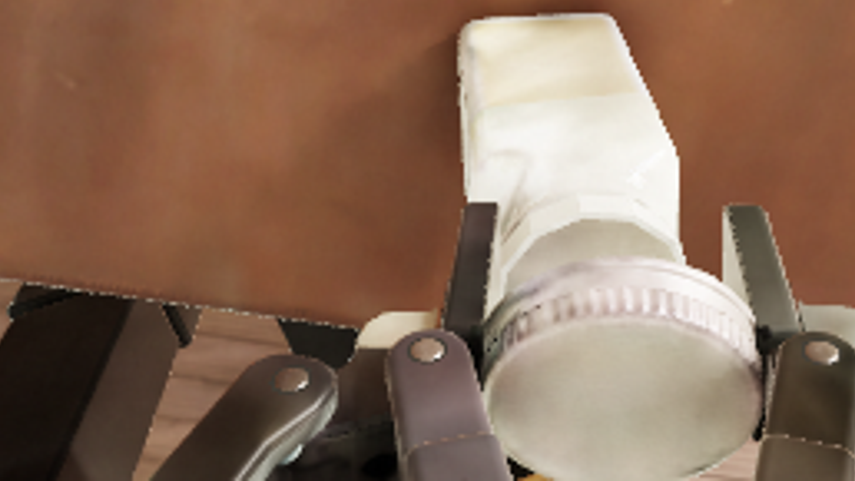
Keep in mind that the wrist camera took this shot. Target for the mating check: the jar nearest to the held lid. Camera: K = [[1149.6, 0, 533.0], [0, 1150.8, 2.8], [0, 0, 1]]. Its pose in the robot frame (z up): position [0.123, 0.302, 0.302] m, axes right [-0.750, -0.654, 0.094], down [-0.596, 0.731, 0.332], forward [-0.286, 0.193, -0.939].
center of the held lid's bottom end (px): (618, 353)
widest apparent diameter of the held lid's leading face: 285 px
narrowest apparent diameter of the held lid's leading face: 185 px
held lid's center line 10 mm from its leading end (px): (622, 408)
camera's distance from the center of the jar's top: 22.6 cm
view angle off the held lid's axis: 52°
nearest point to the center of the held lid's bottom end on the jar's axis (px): (626, 431)
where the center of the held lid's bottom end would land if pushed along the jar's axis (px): (586, 232)
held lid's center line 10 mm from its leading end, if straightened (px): (629, 395)
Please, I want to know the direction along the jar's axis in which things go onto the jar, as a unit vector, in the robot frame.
[0.00, 0.00, -1.00]
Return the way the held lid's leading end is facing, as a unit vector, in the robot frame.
[0.10, -0.26, -0.96]
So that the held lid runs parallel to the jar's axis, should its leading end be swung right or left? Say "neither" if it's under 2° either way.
left
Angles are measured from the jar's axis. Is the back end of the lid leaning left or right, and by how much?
Left, 9°
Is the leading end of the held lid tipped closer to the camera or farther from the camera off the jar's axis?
closer
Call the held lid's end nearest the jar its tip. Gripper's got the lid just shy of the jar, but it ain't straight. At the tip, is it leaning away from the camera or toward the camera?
Toward
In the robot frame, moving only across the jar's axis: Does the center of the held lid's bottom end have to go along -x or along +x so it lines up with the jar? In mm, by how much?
-x, 11 mm
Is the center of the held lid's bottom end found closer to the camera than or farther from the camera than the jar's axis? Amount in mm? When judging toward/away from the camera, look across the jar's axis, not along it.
closer, 15 mm
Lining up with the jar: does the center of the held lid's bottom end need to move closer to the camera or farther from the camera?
farther
